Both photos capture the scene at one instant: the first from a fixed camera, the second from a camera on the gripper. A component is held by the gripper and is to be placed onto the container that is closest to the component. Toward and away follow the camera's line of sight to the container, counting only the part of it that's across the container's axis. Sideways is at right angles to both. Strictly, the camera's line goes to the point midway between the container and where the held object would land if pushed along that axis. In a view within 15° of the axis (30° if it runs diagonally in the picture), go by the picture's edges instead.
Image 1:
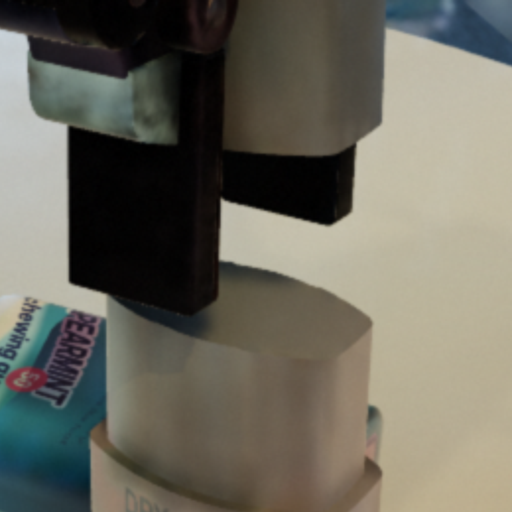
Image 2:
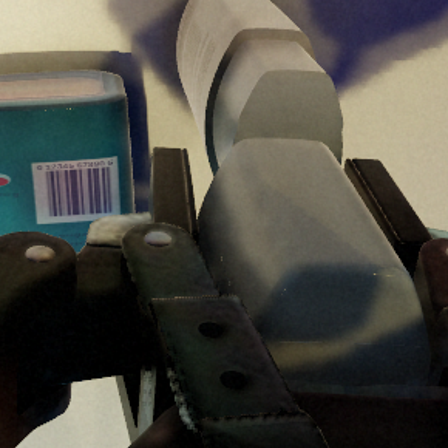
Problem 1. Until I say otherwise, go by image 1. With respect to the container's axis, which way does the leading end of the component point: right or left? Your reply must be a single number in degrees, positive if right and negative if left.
+1

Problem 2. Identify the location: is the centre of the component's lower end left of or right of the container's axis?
left

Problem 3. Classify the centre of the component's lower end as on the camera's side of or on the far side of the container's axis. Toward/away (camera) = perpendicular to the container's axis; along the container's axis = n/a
far side

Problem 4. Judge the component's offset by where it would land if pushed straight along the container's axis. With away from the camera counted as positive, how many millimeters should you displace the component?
-11.3 mm

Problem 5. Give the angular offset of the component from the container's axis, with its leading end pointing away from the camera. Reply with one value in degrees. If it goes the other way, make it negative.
-1

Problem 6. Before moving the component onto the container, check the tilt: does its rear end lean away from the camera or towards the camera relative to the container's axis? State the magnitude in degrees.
1 deg away

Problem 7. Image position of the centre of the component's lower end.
(223, 110)

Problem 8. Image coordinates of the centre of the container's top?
(237, 304)

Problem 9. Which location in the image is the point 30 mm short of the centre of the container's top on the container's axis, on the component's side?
(241, 113)

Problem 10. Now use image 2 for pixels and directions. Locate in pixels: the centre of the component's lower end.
(267, 248)

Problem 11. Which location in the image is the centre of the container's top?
(286, 158)

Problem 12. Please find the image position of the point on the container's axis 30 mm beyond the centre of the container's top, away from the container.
(323, 222)

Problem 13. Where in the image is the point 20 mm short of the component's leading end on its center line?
(290, 310)

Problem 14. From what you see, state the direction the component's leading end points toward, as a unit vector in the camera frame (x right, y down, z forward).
[-0.04, -0.36, 0.93]

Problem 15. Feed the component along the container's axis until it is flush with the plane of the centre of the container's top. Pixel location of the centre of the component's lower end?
(244, 190)

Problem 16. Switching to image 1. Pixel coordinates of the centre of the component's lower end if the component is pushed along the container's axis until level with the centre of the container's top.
(220, 269)

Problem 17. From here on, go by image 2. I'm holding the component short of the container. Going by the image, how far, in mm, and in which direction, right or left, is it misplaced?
11.3 mm, left

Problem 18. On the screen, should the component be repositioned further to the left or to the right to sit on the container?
It should be repositioned further to the right.
